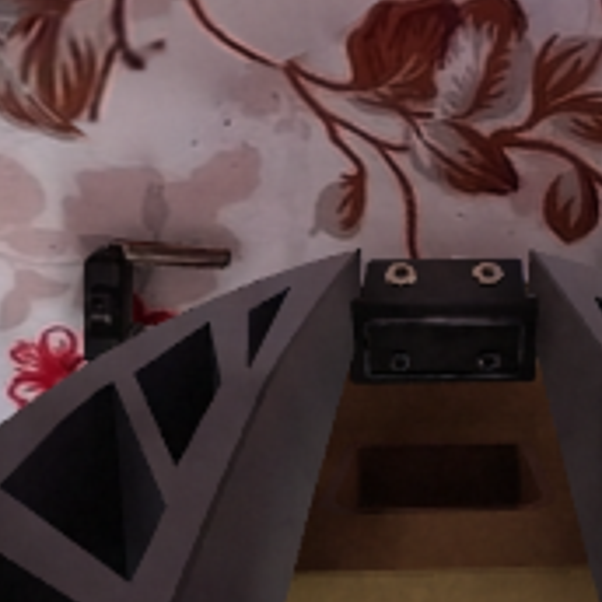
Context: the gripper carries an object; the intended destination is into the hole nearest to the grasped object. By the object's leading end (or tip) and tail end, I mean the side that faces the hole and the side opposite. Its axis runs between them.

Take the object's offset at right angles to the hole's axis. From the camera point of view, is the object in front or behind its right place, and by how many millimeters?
Behind, 11.3 mm
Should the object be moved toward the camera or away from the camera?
toward the camera
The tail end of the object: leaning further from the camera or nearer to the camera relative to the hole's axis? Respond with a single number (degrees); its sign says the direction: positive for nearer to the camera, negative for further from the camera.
16
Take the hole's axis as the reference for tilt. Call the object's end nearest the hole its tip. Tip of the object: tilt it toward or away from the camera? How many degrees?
Toward, 16°
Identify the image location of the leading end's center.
(443, 356)
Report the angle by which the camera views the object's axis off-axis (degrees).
41
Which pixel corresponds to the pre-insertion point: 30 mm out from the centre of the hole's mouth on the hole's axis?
(440, 266)
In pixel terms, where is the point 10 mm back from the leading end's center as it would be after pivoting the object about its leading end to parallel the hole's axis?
(444, 293)
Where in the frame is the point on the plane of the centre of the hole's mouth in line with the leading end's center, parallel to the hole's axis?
(443, 418)
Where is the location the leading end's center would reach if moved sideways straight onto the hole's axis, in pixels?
(439, 407)
